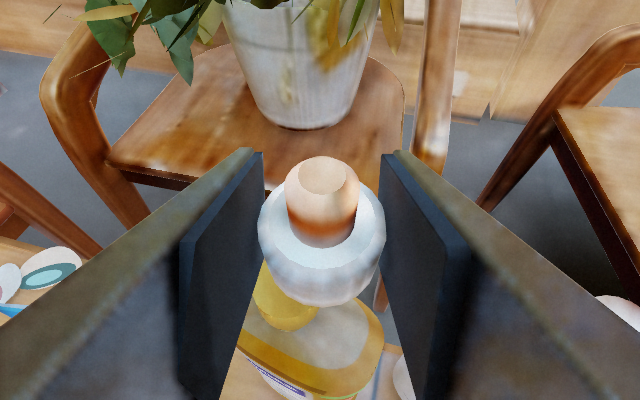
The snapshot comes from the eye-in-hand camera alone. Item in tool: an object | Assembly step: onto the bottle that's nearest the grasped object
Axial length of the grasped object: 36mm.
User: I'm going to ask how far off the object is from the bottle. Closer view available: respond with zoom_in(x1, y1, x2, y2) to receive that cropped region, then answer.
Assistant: zoom_in(180, 60, 460, 340)
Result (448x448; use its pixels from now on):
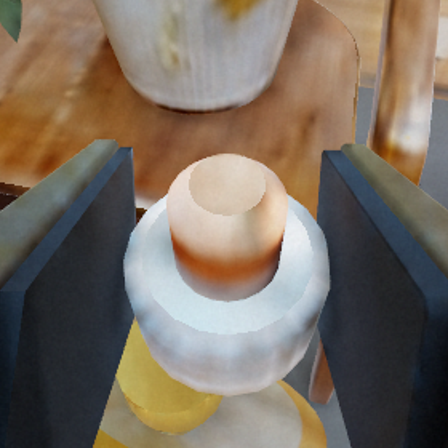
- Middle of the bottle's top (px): (170, 357)
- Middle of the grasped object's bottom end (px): (227, 306)
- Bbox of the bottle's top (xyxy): [115, 307, 225, 413]
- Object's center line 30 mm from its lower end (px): (227, 211)
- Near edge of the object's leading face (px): (243, 395)
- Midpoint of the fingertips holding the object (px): (227, 227)
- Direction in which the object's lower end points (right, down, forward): [0.01, 0.54, 0.84]
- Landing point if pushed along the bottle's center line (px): (228, 371)
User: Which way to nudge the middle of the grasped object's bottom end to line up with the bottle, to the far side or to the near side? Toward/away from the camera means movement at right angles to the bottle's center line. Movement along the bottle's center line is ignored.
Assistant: Far side
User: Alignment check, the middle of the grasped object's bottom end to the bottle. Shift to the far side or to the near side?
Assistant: Far side
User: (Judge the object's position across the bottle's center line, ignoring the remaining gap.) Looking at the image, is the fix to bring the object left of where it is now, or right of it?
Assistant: The fix is to bring it left.
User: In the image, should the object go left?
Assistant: Yes
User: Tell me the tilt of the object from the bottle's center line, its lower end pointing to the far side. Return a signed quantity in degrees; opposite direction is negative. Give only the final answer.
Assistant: 3
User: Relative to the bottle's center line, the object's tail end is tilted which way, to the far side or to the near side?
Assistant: Near side
